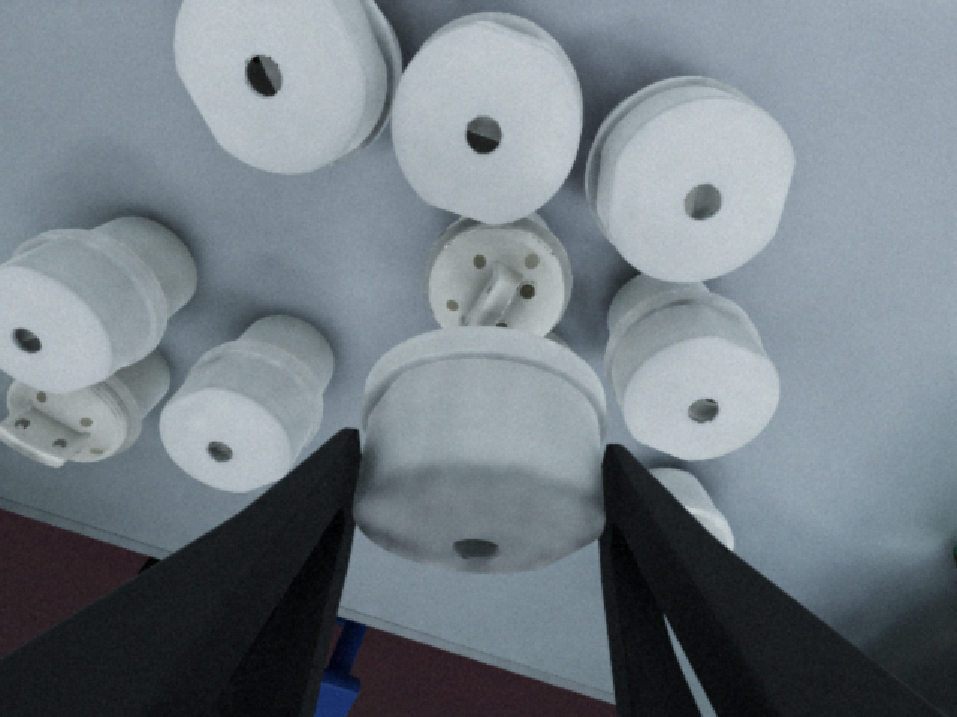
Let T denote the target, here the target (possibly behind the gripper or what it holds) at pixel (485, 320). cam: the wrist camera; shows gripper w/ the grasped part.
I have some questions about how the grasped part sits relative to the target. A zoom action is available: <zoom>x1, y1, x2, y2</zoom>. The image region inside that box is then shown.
<zoom>320, 190, 740, 610</zoom>
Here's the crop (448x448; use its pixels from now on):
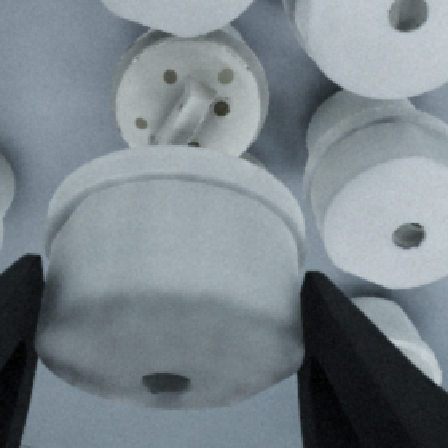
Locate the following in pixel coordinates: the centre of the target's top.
(176, 139)
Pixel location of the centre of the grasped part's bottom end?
(174, 232)
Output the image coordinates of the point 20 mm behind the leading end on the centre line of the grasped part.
(169, 323)
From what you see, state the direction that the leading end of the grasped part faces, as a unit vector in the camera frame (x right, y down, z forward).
[0.05, -0.75, 0.66]
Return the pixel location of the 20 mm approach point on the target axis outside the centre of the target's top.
(170, 176)
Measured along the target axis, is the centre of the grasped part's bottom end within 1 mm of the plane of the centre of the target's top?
No
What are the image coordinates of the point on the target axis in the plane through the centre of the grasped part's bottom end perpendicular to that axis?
(161, 239)
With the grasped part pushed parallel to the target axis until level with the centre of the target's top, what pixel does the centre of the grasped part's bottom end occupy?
(186, 133)
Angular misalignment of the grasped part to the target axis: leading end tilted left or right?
Left
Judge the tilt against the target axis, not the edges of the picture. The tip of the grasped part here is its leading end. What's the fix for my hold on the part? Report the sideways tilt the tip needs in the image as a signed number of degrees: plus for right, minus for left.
3°
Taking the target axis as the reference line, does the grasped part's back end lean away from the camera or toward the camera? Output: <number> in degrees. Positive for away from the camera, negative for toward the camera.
18
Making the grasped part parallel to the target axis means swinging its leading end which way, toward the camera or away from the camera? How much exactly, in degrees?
18 degrees away
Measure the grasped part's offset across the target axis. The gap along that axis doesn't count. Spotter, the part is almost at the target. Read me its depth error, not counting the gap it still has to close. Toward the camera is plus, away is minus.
+2.1 mm
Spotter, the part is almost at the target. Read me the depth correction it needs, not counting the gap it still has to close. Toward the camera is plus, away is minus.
-2.1 mm
